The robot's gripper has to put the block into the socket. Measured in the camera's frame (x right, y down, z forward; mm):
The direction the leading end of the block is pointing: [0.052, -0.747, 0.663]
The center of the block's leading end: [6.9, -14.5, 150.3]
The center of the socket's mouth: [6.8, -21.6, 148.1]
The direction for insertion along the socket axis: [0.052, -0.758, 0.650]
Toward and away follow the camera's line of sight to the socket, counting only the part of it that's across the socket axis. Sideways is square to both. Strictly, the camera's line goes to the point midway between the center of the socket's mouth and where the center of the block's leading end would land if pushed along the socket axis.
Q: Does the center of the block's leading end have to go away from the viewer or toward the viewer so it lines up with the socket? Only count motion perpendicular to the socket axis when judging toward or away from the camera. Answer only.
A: toward
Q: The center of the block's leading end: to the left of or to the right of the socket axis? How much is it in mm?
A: right, 0.2 mm
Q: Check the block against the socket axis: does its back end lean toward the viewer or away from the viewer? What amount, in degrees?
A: toward, 1°
